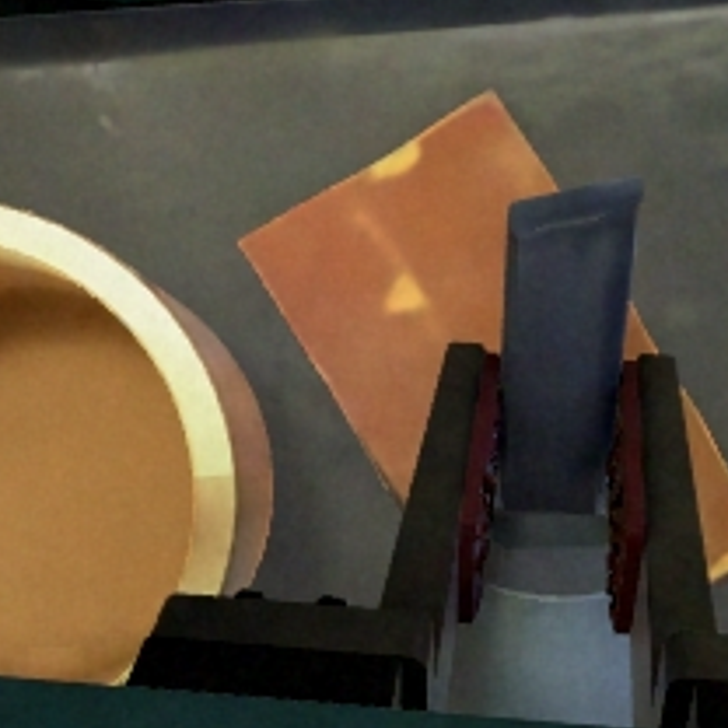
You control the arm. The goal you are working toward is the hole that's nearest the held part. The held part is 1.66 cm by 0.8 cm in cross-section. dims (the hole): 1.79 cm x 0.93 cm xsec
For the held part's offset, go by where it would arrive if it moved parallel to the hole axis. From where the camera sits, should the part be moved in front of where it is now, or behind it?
in front
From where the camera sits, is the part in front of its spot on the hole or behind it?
behind
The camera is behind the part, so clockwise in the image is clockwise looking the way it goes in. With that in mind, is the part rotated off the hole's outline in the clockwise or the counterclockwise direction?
It's rotated off in the clockwise direction.
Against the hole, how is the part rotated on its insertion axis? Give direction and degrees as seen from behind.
Clockwise 8.3°
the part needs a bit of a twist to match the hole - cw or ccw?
ccw
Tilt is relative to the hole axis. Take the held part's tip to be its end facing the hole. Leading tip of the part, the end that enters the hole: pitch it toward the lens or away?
Toward the lens
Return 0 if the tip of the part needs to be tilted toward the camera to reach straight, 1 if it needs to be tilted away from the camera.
0
